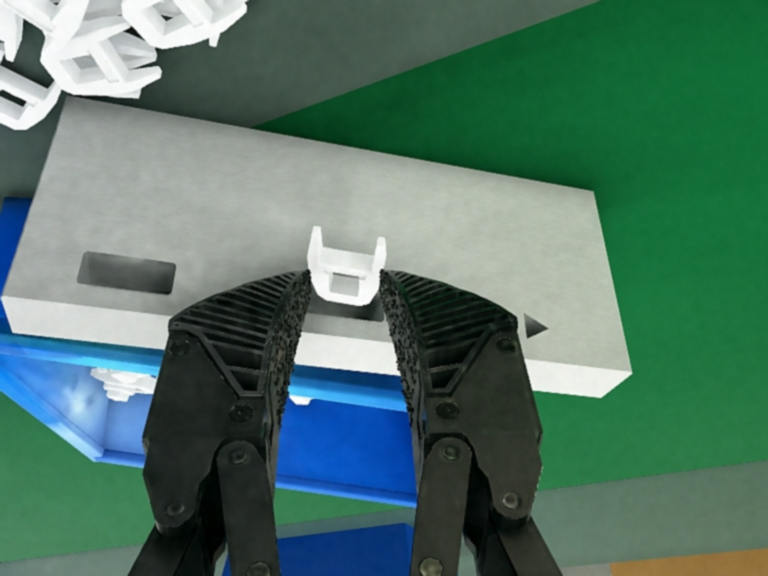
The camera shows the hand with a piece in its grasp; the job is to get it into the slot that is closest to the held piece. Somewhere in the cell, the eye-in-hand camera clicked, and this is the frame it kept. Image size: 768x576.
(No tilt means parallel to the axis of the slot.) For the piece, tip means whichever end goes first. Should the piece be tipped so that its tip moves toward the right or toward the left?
Its tip should move toward the left.
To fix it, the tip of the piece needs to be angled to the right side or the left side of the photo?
It needs to be angled to the left side.
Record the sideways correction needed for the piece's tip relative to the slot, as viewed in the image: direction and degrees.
Left, 11°
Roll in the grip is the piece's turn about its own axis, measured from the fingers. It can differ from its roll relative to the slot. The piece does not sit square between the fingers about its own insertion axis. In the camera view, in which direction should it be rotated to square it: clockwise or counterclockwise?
Counterclockwise
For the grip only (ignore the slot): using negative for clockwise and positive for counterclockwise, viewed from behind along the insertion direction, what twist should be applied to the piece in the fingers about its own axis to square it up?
11°
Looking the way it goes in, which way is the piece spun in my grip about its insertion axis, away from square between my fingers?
Clockwise
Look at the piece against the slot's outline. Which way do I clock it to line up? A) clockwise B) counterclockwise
B
